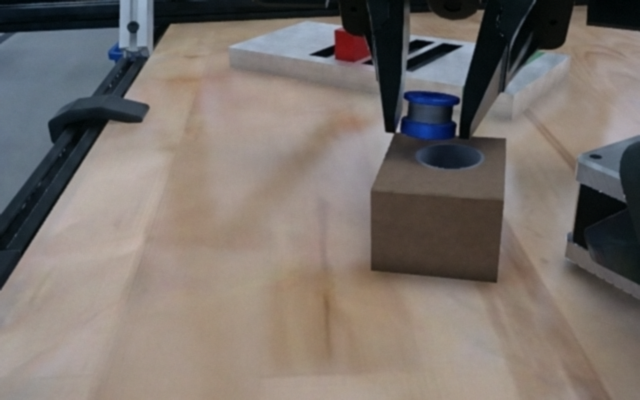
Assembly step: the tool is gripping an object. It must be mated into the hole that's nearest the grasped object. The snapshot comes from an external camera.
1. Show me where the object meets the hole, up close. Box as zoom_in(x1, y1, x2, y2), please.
zoom_in(300, 10, 510, 220)
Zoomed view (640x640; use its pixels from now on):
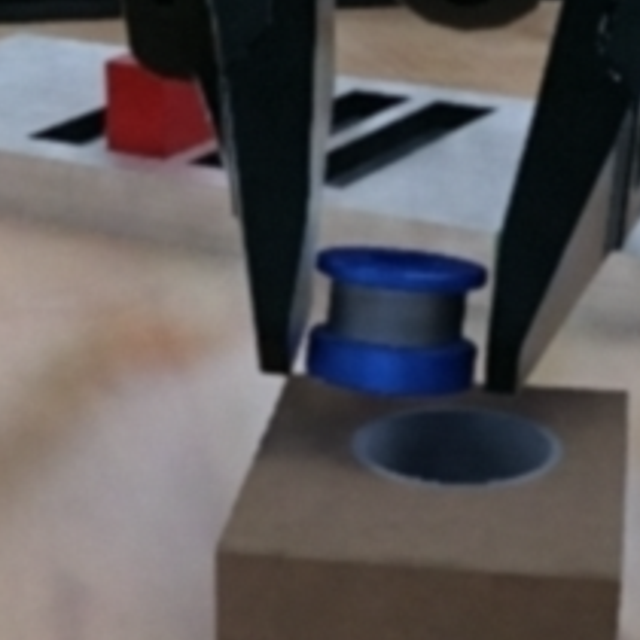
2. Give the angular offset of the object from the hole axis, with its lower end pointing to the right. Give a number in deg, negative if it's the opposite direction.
-4.8
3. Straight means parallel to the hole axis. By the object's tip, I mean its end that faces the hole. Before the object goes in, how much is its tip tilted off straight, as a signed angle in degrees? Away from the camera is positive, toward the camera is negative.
-10.2°
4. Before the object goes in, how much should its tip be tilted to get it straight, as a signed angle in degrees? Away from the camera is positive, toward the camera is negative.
+10.2°
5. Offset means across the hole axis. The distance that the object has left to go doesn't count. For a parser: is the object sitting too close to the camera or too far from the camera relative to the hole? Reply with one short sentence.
It is too far from the camera.
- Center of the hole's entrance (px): [456, 445]
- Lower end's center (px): [388, 378]
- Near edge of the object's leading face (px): [387, 395]
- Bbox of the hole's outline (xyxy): [360, 410, 552, 484]
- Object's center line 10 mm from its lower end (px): [398, 294]
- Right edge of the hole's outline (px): [552, 448]
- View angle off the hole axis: 67.0 degrees
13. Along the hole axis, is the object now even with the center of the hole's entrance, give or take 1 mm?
No
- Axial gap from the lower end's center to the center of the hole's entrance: 7.4 mm
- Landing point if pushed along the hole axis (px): [386, 435]
